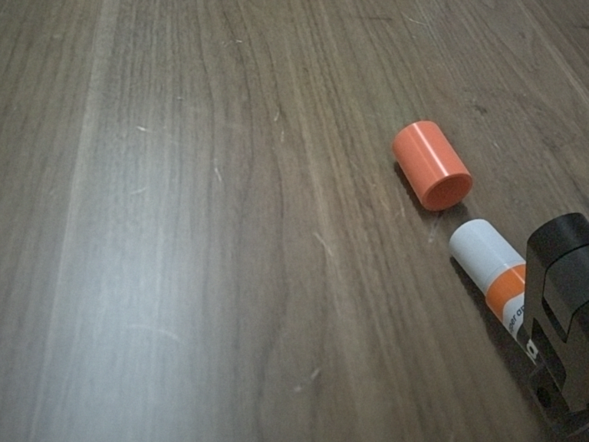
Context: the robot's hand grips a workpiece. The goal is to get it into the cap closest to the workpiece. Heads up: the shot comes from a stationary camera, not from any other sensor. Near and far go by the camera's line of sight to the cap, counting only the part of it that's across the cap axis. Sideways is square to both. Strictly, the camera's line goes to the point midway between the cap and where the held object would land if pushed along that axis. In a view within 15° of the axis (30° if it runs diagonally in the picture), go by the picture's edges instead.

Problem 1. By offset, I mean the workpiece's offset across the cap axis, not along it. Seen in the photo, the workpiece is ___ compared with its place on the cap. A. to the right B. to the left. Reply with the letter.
B
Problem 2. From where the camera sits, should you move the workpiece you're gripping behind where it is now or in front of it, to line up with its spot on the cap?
In front
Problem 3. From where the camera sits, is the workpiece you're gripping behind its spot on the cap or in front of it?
Behind
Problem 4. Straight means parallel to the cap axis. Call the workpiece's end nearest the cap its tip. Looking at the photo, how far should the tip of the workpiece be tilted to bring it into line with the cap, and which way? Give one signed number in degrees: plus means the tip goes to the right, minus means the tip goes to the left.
8°
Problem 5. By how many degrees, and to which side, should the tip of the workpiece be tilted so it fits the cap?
8° to the right
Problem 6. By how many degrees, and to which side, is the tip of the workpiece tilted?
8° to the left
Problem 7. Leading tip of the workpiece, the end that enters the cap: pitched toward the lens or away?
Away
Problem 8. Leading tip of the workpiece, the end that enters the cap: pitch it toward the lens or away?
Toward the lens
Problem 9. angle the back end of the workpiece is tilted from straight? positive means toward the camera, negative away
+12°
